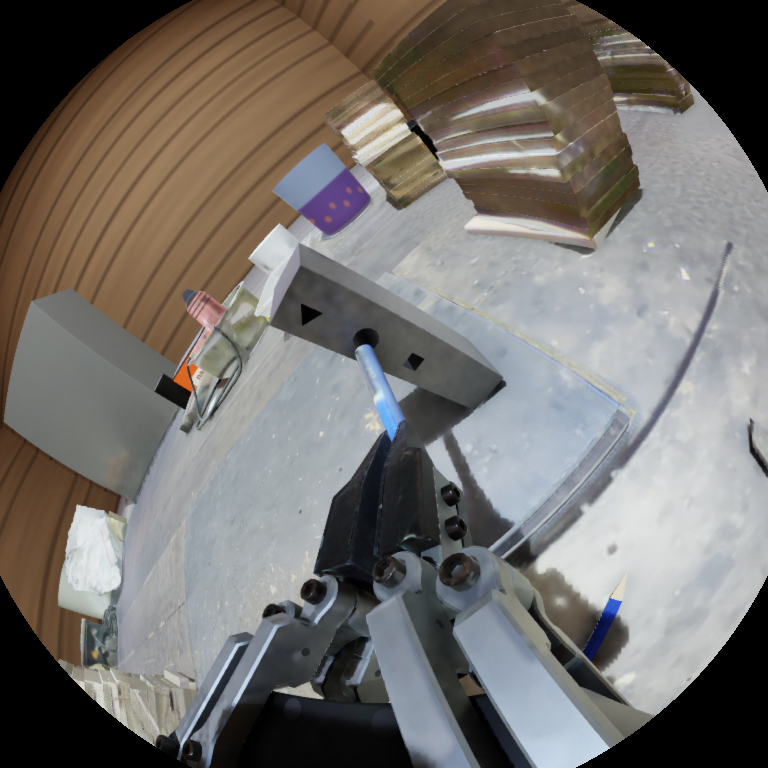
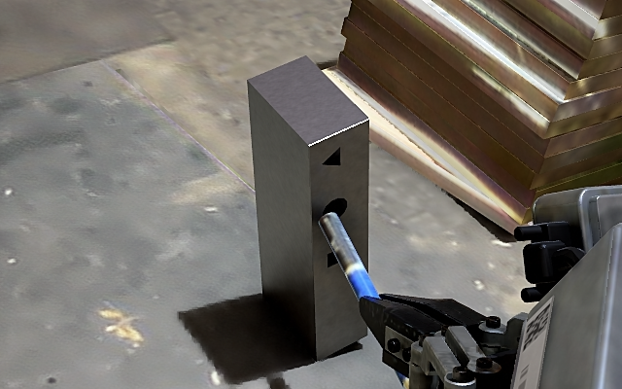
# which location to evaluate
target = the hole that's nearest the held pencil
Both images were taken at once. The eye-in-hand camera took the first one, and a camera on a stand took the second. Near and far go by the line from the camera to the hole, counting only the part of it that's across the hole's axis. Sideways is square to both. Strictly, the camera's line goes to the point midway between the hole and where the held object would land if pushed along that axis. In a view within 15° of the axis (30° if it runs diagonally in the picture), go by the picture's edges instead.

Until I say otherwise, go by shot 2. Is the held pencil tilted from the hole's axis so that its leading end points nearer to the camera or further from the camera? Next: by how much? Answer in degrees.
nearer, 6°

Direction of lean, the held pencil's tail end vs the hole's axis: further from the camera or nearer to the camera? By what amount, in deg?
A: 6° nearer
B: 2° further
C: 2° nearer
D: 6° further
D

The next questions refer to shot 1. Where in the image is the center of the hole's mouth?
[366, 340]

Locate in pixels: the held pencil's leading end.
[363, 351]

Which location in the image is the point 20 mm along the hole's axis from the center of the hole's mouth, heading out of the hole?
[377, 364]

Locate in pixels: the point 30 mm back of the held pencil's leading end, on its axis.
[386, 404]

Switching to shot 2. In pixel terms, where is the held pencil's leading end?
[327, 218]

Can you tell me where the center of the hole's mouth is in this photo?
[335, 209]

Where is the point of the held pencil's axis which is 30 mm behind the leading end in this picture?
[357, 277]

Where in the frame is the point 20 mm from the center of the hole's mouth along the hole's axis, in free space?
[361, 239]

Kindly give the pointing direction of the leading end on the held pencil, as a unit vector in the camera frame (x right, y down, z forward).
[-0.40, -0.77, 0.50]

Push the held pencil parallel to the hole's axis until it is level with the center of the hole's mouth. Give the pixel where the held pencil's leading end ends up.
[325, 216]

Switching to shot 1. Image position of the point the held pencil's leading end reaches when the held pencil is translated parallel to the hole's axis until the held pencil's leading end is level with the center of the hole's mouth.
[362, 349]

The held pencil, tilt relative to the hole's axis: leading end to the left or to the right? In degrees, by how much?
0°
